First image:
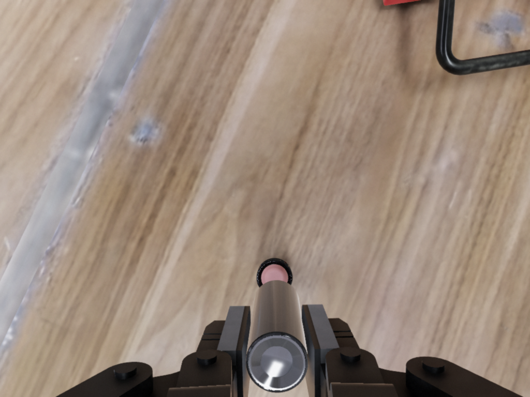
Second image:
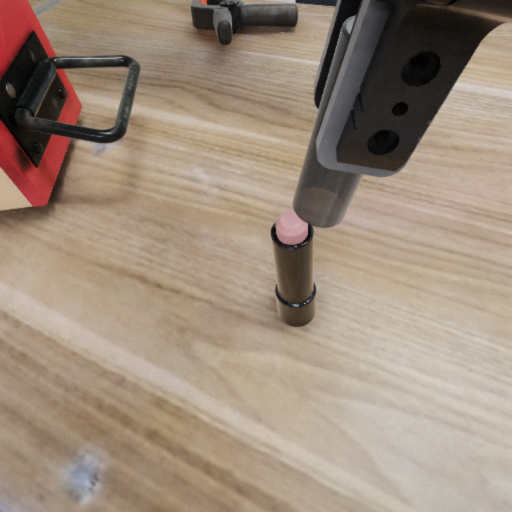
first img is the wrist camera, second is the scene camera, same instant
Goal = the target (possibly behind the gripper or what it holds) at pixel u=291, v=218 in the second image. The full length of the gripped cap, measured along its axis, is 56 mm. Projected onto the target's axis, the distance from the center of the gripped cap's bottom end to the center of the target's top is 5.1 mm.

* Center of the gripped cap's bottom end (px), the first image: (276, 302)
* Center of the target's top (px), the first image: (274, 278)
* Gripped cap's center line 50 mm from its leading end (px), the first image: (277, 354)
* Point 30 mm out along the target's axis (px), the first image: (274, 280)
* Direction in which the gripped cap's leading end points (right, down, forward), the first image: [0.02, -0.08, 1.00]
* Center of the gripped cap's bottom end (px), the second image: (319, 206)
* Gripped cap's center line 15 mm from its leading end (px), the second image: (331, 173)
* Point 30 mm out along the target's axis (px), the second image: (287, 149)
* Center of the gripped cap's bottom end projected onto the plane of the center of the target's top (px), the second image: (319, 216)
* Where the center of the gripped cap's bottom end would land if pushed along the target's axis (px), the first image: (276, 301)
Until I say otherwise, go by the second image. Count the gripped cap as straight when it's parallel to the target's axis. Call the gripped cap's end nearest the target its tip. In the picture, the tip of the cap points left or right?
left
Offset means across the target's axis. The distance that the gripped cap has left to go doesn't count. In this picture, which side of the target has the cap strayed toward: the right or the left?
It has strayed toward the right.
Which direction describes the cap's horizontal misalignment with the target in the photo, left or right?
Right
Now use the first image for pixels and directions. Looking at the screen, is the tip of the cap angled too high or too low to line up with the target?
Too high
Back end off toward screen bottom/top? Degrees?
Toward screen bottom, 13°
